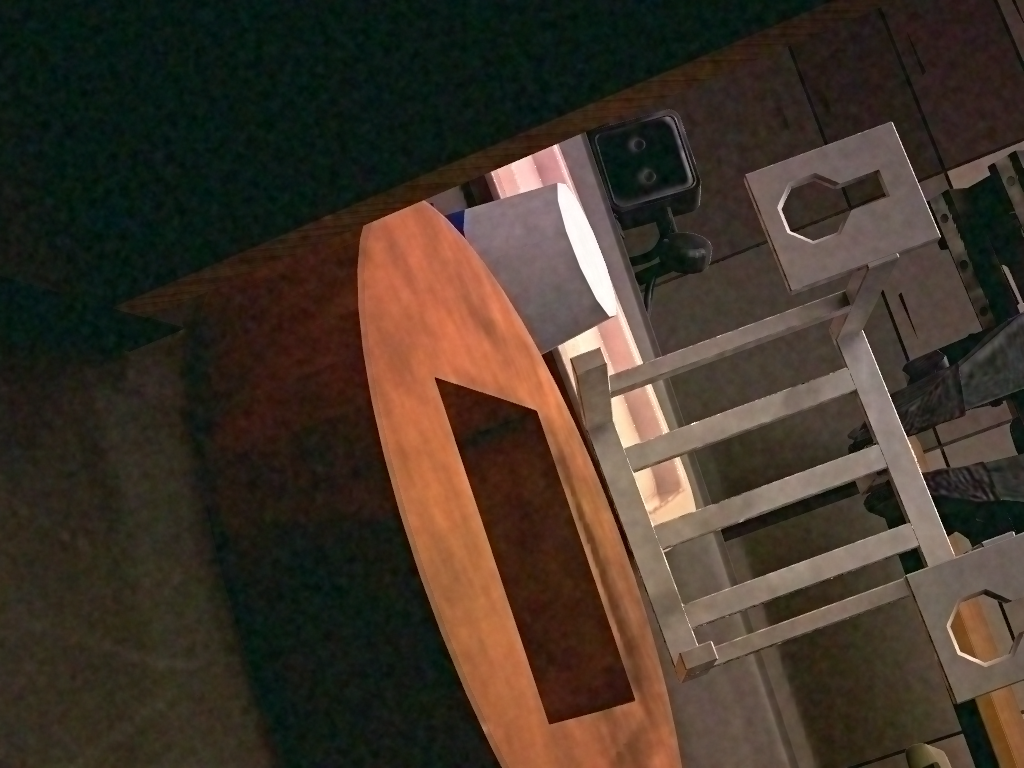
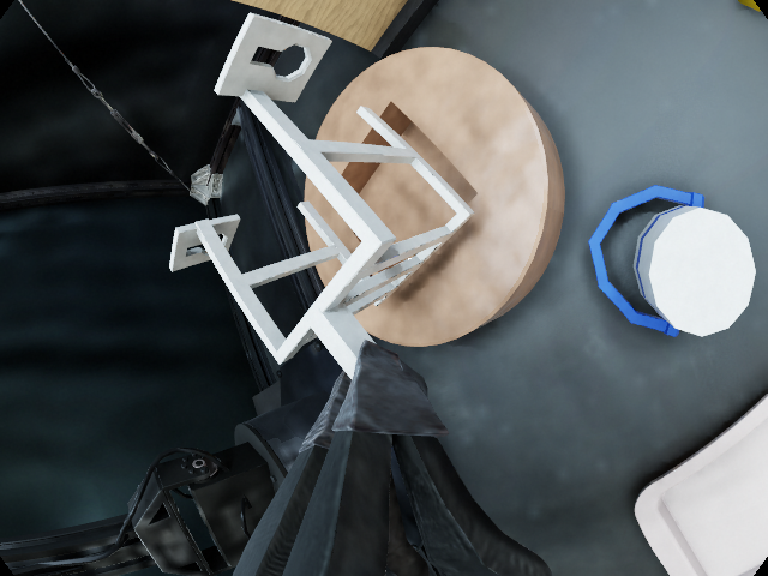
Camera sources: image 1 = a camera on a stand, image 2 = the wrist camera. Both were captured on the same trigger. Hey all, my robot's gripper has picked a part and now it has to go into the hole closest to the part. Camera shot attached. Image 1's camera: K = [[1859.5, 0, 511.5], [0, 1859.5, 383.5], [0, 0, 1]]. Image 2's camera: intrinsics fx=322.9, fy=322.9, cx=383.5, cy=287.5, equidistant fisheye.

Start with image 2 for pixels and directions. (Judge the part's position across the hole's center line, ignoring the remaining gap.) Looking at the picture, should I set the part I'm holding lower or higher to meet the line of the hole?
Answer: higher
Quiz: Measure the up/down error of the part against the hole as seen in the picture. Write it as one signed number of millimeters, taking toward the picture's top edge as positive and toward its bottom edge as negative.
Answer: -9 mm
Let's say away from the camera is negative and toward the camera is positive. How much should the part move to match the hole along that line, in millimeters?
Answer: -8 mm
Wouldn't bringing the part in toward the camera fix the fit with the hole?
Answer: No
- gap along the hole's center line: 17 mm
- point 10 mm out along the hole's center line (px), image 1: (584, 535)
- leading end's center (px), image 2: (376, 207)
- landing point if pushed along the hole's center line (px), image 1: (558, 557)
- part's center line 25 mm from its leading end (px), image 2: (343, 212)
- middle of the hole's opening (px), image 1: (542, 550)
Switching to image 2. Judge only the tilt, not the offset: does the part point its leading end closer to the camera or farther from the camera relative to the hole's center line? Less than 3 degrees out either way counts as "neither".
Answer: farther
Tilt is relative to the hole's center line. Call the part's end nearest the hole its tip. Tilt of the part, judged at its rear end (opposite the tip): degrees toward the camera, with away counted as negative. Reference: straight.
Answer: 11°
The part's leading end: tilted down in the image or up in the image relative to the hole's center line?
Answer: up
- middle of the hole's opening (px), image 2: (389, 191)
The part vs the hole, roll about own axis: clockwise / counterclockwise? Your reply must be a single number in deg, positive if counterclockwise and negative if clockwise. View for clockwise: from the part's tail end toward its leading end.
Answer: -1
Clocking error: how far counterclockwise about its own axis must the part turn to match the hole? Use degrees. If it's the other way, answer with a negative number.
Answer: 1
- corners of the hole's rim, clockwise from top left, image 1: (434, 376), (536, 410), (636, 701), (549, 725)
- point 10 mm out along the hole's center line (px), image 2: (376, 189)
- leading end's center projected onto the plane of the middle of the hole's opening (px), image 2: (399, 208)
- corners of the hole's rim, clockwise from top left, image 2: (391, 100), (478, 193), (387, 288), (329, 193)
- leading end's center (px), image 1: (628, 532)
